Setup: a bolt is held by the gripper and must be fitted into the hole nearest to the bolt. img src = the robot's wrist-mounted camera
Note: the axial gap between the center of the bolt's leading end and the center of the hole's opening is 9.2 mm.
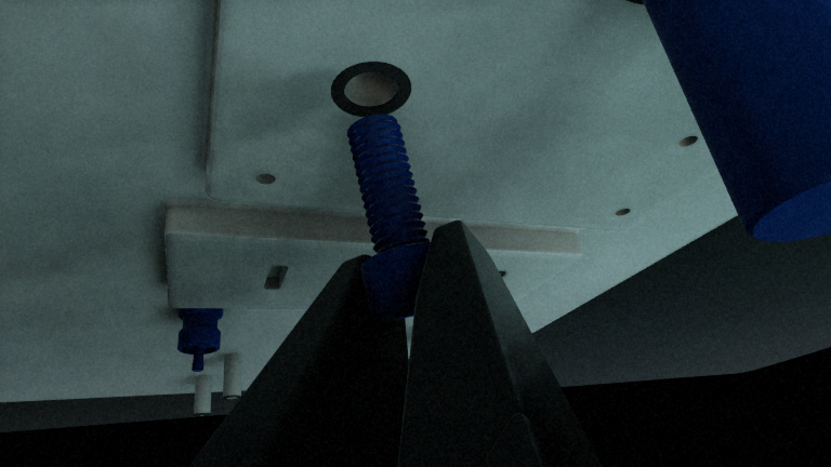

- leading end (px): (373, 127)
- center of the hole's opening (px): (371, 91)
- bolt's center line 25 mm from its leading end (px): (411, 287)
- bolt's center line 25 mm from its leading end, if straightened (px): (390, 280)
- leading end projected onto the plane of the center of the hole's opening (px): (368, 81)
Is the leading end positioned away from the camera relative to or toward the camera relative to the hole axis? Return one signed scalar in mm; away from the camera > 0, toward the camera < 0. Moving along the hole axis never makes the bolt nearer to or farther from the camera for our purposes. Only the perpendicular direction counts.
-2.3
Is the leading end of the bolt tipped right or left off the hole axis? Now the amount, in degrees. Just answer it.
left, 7°
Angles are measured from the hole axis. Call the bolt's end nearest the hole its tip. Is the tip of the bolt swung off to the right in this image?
No.
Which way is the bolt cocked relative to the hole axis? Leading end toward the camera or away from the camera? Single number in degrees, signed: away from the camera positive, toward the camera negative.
-12
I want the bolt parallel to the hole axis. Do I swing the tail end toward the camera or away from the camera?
toward
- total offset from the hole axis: 2.3 mm
